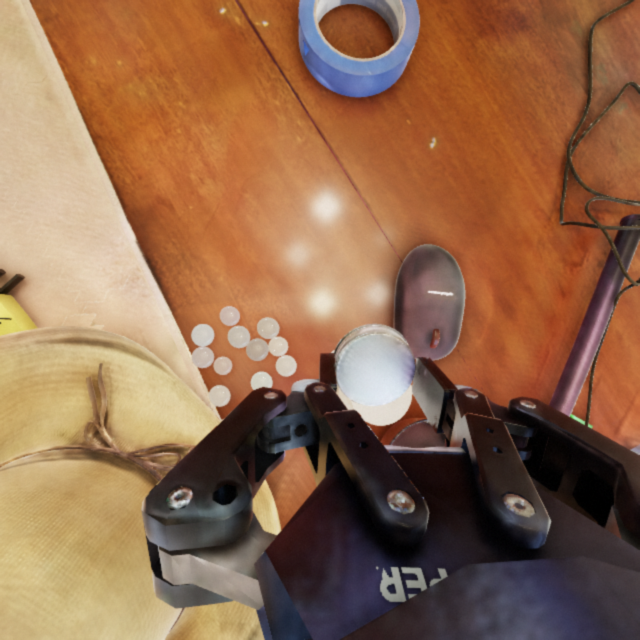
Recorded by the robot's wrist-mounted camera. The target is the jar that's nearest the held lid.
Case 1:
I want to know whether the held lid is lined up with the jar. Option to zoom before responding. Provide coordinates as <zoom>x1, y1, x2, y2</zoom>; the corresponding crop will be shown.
<zoom>230, 220, 460, 450</zoom>
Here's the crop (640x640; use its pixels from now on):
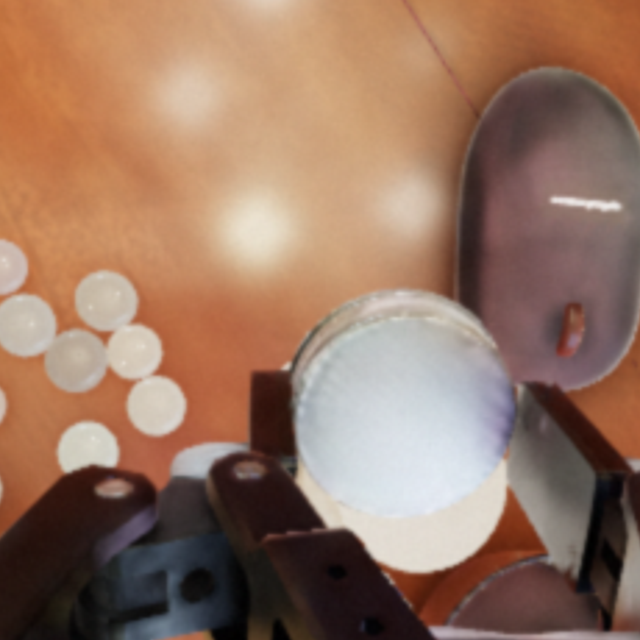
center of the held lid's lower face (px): [394, 393]
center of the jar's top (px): [421, 482]
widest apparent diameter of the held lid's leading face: 221 px
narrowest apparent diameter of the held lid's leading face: 199 px
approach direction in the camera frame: [-0.08, 0.03, 1.00]
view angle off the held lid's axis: 27°
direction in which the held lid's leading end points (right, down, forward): [-0.02, -0.31, 0.95]
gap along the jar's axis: 13.6 mm
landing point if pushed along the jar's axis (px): [378, 387]

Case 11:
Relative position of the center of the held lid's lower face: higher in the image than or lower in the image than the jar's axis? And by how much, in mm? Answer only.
20.5 mm higher

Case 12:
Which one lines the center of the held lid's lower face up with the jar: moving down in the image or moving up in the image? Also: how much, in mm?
20.5 mm down

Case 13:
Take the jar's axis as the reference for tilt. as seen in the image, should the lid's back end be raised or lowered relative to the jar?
it should be raised.
